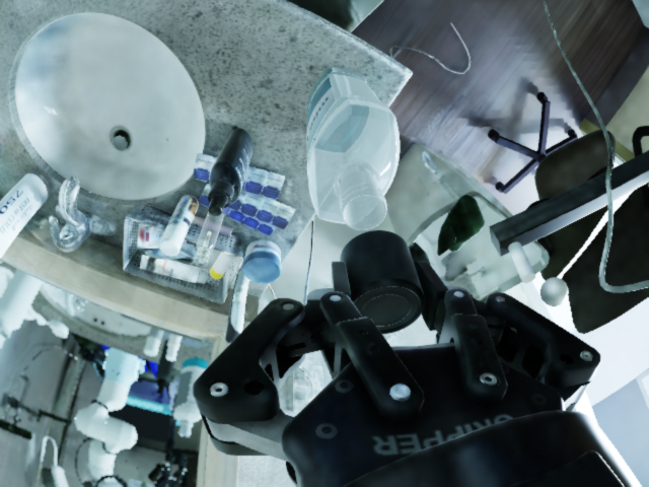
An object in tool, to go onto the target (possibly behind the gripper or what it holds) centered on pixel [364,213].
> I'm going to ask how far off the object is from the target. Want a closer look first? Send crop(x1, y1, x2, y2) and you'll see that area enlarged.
crop(230, 90, 500, 360)
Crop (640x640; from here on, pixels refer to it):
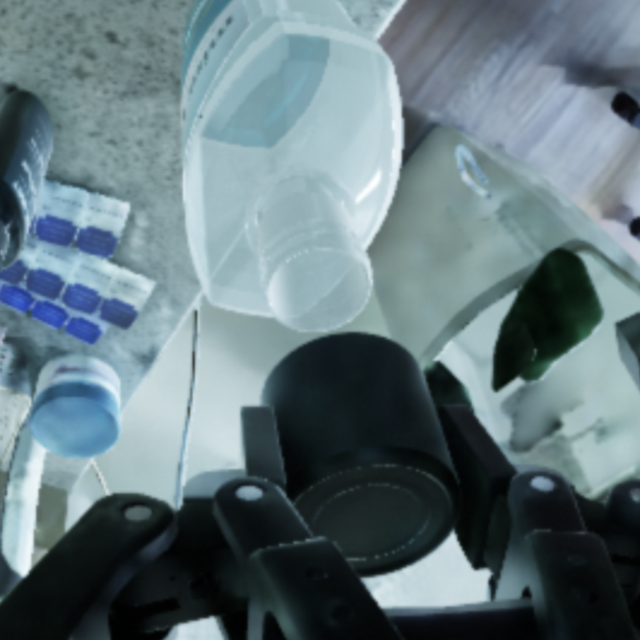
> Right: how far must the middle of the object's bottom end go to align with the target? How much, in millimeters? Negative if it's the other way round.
0.6
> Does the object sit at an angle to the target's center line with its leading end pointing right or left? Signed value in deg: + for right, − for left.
1
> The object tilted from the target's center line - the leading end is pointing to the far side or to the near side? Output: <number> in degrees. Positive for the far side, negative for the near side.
6
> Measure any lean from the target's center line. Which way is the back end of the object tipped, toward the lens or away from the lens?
Toward the lens
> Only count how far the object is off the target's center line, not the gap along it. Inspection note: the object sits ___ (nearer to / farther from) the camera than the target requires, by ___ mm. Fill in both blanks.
Nearer to, 11.0 mm
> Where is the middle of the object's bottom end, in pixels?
[343, 398]
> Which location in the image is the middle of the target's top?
[318, 291]
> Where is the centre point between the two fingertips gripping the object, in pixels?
[351, 441]
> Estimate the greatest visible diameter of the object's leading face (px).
166 px
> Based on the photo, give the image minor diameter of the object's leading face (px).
124 px
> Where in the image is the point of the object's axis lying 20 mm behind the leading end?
[354, 455]
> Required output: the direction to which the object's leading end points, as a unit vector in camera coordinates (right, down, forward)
[-0.01, -0.61, 0.79]
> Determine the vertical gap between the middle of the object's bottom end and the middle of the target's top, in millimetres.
57.6 mm
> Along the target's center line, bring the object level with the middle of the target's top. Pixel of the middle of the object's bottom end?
[310, 264]
